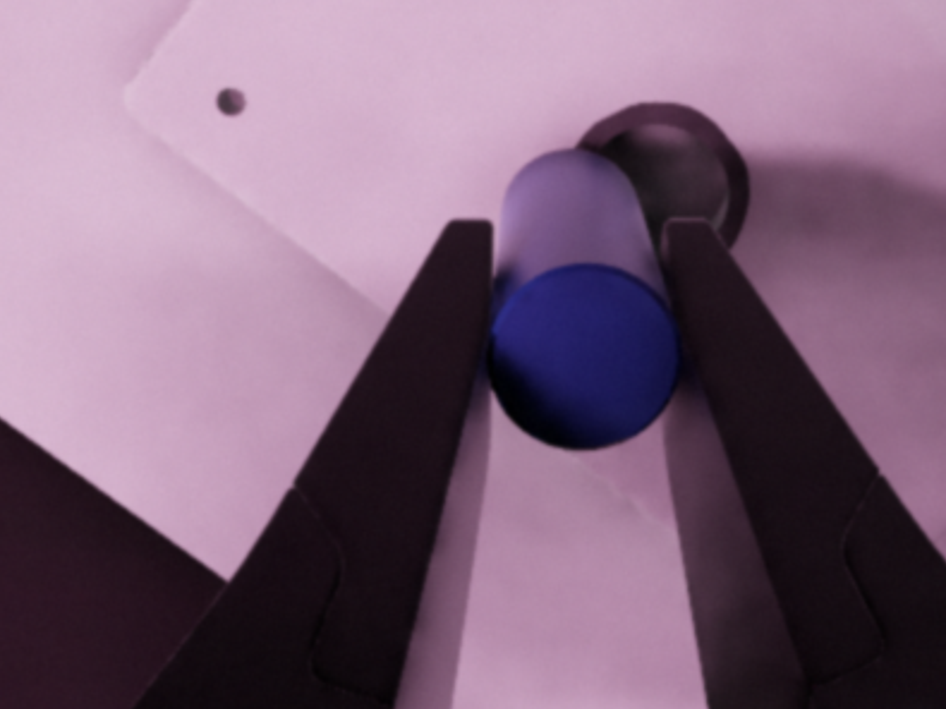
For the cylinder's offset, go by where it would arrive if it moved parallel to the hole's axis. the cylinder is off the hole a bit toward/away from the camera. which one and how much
away, 4 mm
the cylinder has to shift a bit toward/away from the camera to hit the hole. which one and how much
toward, 4 mm
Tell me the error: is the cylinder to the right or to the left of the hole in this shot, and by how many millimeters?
To the left, 9 millimeters
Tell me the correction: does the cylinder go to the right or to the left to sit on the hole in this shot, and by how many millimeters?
To the right, 9 millimeters
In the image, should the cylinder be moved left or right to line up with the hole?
Right
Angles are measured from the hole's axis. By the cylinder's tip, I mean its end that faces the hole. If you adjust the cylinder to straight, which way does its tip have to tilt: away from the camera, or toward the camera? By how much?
Toward the camera, 7 degrees
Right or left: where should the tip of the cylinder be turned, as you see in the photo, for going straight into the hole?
right
